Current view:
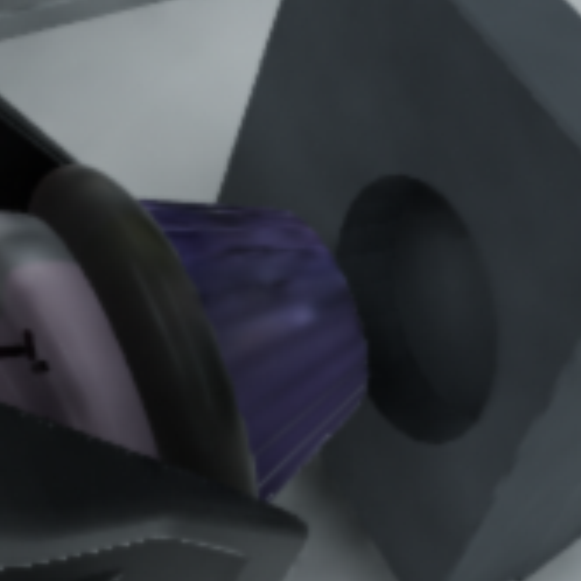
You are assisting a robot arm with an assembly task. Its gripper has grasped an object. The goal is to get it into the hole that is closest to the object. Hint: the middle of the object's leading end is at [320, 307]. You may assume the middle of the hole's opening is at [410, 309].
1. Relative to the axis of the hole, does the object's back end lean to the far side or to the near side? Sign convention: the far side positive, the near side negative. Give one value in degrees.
11

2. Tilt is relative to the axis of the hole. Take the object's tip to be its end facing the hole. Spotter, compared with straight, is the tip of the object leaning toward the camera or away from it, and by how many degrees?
Toward the camera, 11°

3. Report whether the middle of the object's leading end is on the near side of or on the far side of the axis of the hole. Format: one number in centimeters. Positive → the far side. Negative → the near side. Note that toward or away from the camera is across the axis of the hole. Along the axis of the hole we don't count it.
-0.36

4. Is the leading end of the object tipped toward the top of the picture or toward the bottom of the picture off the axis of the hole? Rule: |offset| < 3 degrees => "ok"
up

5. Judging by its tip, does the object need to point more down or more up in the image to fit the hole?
down
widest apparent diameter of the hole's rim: 275 px
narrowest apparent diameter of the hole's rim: 156 px
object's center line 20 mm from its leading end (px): [175, 364]
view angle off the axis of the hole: 57 degrees
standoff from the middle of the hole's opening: 1.63 cm
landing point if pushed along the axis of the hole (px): [418, 284]
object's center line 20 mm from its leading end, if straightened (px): [179, 339]
